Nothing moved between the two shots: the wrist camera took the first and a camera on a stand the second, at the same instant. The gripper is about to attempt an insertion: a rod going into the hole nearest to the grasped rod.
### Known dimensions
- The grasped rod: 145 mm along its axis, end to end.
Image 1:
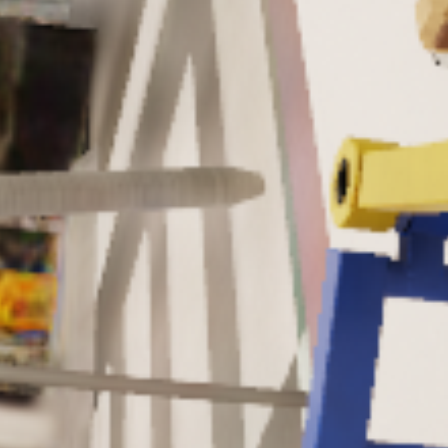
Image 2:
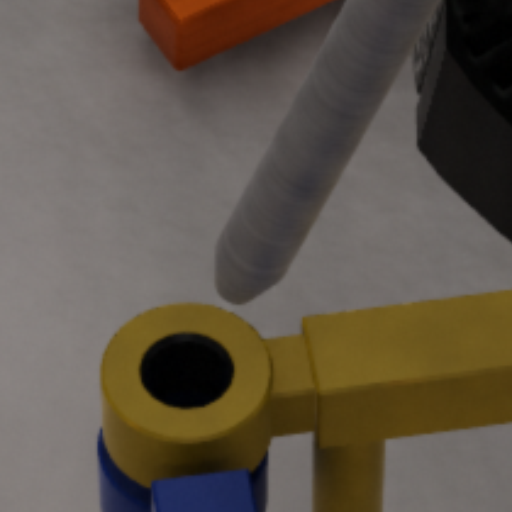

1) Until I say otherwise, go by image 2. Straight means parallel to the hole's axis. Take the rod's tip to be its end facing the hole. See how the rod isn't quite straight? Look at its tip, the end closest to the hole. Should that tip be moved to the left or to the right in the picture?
Right
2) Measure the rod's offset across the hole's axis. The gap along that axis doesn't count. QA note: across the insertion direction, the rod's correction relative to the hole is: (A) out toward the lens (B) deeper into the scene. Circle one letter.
B
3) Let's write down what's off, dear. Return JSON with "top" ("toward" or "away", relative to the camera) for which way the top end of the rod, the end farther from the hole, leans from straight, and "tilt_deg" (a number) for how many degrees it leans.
{"top": "toward", "tilt_deg": 7}
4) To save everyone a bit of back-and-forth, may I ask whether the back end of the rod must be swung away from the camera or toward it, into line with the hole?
Away
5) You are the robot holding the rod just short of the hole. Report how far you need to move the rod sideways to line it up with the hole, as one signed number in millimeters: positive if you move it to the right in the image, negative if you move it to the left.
-3.9 mm
